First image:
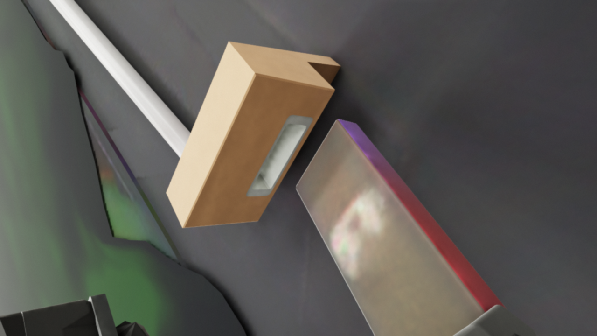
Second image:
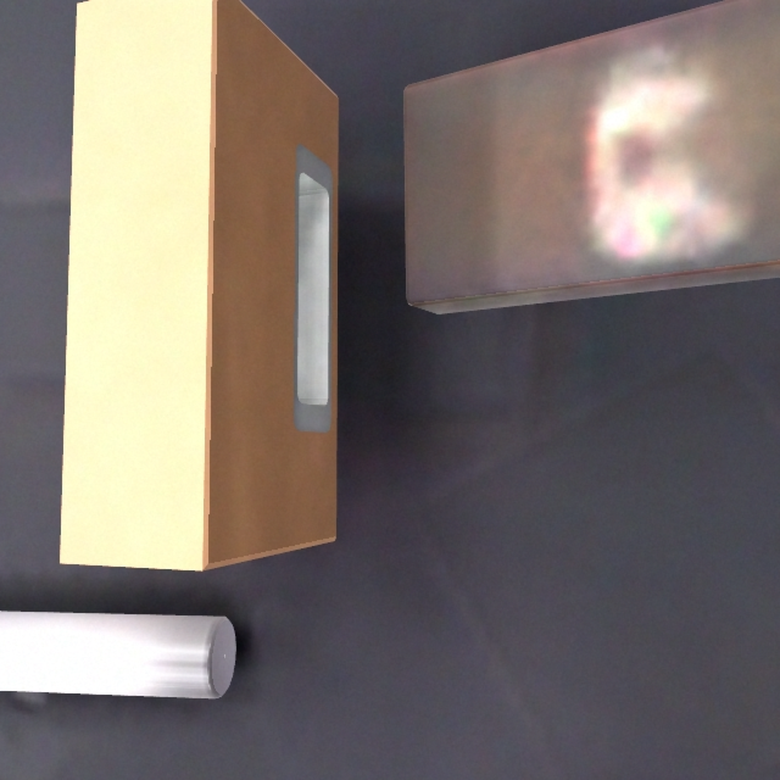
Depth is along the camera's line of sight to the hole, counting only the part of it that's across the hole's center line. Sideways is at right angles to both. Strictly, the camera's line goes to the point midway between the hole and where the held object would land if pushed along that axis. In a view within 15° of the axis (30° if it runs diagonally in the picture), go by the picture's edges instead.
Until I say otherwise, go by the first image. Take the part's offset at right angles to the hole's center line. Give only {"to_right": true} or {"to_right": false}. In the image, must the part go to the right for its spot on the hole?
{"to_right": false}
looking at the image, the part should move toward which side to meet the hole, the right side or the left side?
the left side
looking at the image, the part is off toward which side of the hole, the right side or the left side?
the right side
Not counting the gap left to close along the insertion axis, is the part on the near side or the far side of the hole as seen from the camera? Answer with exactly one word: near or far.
near
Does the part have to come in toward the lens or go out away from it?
out
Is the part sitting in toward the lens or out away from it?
in
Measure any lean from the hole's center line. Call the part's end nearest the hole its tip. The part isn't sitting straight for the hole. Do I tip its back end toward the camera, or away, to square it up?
Away
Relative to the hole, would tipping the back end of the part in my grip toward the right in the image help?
Yes
